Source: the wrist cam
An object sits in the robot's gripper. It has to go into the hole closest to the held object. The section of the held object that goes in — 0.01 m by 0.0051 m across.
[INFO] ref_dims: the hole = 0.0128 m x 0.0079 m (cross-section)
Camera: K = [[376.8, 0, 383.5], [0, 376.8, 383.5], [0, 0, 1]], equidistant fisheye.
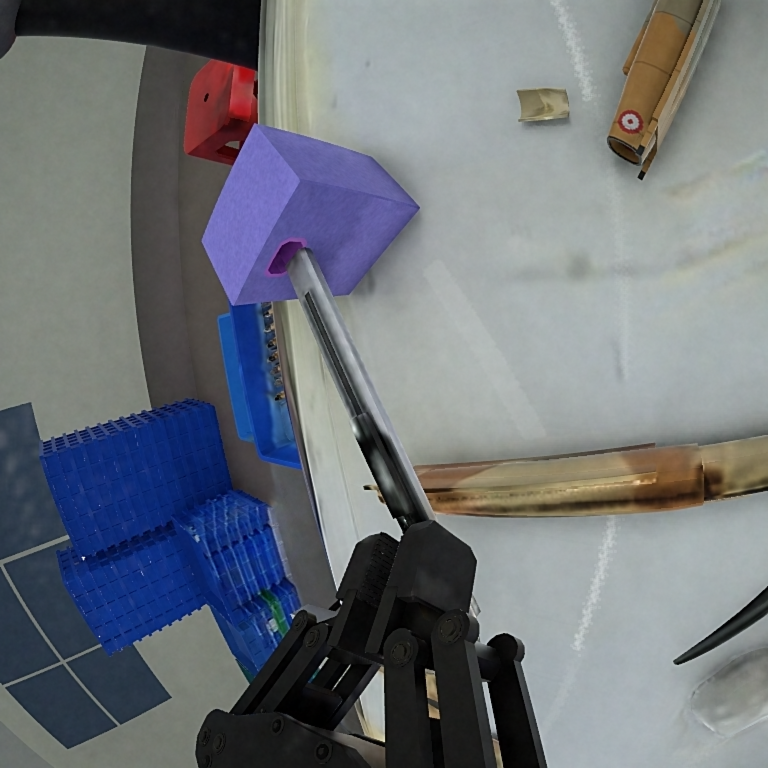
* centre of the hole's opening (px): (285, 258)
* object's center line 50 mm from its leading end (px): (366, 413)
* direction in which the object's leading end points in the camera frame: [-0.42, -0.89, 0.19]
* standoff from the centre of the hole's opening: 1 mm
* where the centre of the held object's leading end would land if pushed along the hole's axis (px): (297, 257)
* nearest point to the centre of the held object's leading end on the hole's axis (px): (286, 259)
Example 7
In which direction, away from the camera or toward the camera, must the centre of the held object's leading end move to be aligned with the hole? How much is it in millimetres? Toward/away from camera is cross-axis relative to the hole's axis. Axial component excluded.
toward, 3 mm
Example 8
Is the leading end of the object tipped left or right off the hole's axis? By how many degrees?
right, 7.9 deg
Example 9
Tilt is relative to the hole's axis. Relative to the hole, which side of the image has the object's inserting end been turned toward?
Right
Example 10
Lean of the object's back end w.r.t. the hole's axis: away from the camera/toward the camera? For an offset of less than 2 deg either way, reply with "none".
none
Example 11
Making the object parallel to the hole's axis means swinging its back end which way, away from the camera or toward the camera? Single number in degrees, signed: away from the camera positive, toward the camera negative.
-0.5
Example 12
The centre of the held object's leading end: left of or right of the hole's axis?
right
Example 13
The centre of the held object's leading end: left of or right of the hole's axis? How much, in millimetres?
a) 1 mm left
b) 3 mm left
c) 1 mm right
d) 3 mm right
d
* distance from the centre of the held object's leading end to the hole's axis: 4 mm
